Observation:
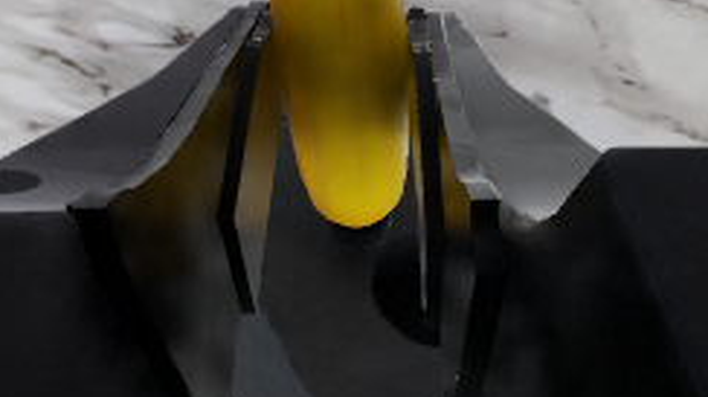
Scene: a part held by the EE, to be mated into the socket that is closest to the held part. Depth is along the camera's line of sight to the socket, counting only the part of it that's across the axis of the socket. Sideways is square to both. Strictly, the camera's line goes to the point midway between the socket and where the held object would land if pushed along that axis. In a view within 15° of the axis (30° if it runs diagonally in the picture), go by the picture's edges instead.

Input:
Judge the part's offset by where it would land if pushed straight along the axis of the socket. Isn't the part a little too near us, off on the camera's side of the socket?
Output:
No
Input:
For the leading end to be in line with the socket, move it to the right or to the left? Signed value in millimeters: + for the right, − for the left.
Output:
17
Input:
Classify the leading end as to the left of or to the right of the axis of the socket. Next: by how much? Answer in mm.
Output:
17 mm left
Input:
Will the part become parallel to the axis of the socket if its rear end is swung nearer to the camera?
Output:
no
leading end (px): (361, 229)
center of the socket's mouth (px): (430, 286)
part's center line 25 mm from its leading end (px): (353, 157)
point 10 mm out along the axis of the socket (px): (445, 260)
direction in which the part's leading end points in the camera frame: [0.02, 0.71, 0.70]
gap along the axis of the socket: 3 mm
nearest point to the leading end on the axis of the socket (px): (435, 278)
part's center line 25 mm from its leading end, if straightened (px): (393, 154)
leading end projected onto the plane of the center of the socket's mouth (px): (357, 238)
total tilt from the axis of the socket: 17 degrees
